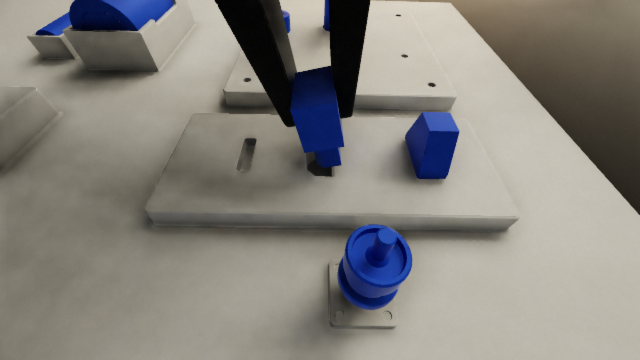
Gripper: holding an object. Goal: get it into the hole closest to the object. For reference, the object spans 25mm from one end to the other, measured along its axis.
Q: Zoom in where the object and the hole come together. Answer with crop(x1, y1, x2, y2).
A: crop(220, 30, 390, 200)
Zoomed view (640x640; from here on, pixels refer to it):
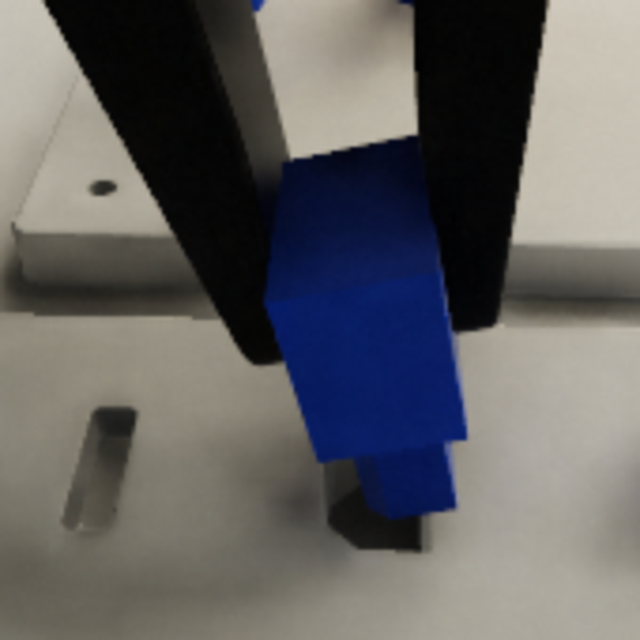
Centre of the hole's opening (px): (377, 476)
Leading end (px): (409, 453)
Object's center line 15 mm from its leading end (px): (378, 323)
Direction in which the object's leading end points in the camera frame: [0.20, 0.65, 0.73]
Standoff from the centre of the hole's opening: 2.7 mm
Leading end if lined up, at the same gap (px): (378, 456)
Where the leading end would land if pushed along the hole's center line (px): (408, 473)
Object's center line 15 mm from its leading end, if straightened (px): (418, 324)
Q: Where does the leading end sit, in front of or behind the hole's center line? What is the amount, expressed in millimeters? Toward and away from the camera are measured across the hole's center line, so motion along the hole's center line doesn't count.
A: 0.6 mm behind
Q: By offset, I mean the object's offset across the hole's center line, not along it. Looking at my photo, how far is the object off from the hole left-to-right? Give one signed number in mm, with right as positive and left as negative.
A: +3.0 mm
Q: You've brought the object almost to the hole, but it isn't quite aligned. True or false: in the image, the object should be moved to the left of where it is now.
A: True
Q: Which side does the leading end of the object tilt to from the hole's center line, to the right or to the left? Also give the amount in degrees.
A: 13° right
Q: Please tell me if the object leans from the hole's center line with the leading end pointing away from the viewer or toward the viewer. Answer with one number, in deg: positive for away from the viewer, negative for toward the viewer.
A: -2
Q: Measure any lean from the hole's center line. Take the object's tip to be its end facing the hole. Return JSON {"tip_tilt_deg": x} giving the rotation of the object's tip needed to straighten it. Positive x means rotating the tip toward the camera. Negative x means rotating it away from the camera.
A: {"tip_tilt_deg": -2}
